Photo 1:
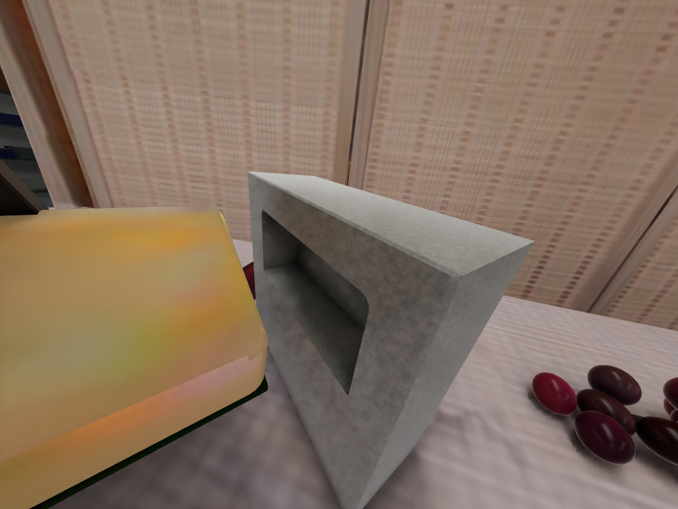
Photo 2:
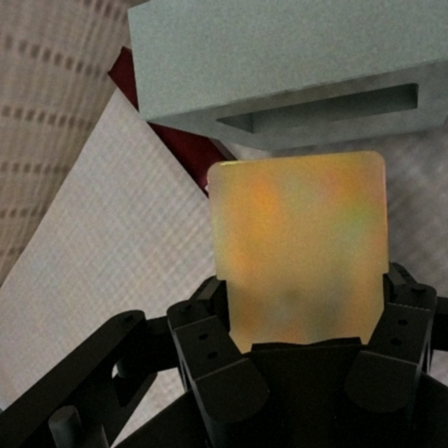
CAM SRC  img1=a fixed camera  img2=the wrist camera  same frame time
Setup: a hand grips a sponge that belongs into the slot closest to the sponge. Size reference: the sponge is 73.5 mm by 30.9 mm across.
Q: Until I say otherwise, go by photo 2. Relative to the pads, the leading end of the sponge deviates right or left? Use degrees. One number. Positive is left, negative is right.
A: 0
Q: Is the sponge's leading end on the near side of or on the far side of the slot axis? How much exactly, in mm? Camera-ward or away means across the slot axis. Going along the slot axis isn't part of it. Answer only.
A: 9.1 mm to the far side
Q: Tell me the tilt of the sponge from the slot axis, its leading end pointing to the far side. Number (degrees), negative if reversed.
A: -1
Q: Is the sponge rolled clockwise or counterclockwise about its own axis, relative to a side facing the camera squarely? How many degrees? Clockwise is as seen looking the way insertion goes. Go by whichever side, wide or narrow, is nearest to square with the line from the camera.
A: 4° counterclockwise
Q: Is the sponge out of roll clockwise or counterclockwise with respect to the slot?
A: clockwise
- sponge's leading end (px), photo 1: (240, 284)
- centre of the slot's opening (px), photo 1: (293, 279)
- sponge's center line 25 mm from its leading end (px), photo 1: (159, 302)
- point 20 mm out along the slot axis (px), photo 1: (238, 292)
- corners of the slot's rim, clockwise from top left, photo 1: (261, 208), (371, 300), (348, 396), (263, 270)
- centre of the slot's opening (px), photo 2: (316, 113)
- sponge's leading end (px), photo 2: (295, 159)
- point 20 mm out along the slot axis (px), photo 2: (320, 162)
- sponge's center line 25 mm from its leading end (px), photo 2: (299, 214)
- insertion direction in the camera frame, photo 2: [-0.07, -0.99, -0.10]
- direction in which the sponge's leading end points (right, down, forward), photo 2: [-0.07, -0.99, -0.11]
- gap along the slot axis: 16.7 mm
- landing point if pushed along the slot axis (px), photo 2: (292, 121)
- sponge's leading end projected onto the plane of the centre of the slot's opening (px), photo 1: (281, 275)
